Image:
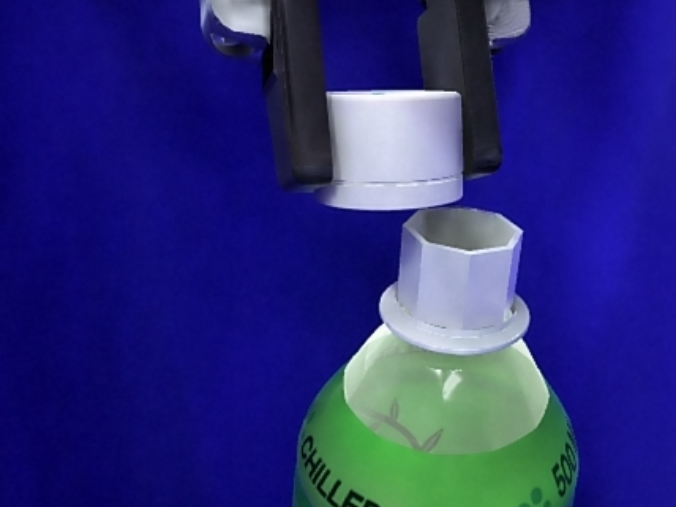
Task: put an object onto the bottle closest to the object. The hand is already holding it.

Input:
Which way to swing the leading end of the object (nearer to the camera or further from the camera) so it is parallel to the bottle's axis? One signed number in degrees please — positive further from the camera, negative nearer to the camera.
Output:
10.7

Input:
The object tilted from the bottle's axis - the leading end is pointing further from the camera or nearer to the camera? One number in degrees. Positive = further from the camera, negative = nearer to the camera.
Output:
-10.7

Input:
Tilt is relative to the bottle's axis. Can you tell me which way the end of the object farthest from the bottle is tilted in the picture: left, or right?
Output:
Left

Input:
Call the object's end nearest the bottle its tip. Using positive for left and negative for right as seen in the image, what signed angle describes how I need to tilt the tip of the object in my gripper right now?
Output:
5.7°

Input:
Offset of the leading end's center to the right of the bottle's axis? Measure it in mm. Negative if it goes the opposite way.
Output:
-15.6
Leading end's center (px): (389, 196)
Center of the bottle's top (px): (464, 228)
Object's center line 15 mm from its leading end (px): (387, 122)
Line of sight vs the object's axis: 80.1°
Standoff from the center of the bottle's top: 5.3 mm
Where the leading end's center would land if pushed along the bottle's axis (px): (388, 220)
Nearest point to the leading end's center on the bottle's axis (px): (466, 204)
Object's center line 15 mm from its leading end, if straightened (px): (394, 124)
